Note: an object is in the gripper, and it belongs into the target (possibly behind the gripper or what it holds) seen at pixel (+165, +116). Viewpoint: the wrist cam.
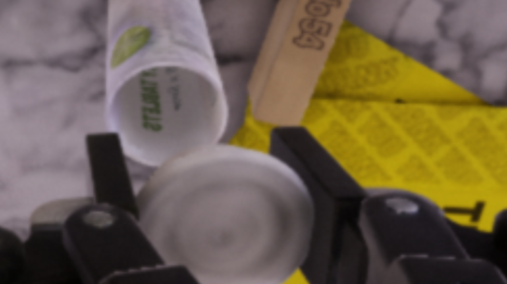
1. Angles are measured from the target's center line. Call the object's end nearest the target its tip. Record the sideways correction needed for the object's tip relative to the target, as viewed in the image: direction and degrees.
Right, 6.5°
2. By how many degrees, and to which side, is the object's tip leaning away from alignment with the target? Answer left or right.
6.5 degrees, left
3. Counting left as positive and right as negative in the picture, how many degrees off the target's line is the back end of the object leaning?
-6.5°
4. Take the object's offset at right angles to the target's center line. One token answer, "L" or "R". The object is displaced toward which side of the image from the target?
R
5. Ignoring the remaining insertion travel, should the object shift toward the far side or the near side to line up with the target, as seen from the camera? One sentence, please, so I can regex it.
It should shift toward the far side.
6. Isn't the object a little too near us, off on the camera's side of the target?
Yes
